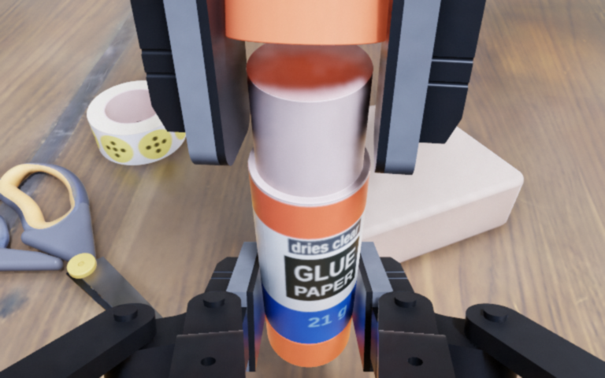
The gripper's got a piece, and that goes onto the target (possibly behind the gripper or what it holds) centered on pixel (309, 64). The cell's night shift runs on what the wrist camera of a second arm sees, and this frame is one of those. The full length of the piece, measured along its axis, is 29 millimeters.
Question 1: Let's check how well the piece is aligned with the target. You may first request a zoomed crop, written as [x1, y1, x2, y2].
[160, 0, 430, 270]
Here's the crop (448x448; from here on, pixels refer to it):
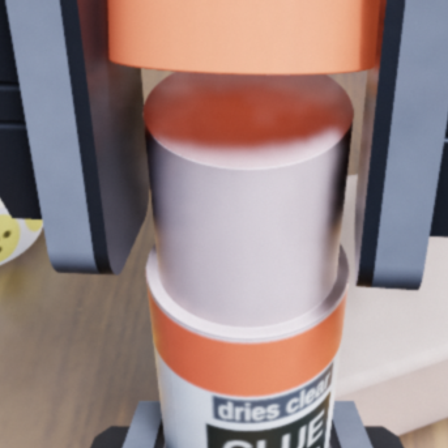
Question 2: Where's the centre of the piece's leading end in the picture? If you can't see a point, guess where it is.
[242, 61]
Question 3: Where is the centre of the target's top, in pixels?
[248, 106]
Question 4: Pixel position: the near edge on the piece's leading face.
[243, 74]
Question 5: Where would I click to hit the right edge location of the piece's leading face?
[373, 65]
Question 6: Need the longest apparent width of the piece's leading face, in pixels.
266
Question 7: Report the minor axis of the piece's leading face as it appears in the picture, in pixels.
23
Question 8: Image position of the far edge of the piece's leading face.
[241, 52]
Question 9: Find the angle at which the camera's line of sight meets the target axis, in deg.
59
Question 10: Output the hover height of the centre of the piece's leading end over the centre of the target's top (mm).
7.9
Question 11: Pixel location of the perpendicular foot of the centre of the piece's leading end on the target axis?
[248, 41]
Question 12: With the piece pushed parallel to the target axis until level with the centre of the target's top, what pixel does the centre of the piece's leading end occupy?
[242, 128]
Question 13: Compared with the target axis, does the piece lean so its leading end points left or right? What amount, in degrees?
1 degree left
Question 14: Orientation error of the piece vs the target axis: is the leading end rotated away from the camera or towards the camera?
towards
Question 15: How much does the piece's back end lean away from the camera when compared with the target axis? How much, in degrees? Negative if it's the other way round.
24
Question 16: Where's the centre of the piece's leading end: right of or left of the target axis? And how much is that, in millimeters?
0.7 mm left
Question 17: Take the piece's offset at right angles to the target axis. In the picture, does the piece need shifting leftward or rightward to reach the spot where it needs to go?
It needs shifting rightward.
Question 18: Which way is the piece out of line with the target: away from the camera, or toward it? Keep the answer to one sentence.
It is out of line toward the camera.
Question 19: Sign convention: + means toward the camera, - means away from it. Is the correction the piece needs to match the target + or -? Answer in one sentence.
The correction is -.
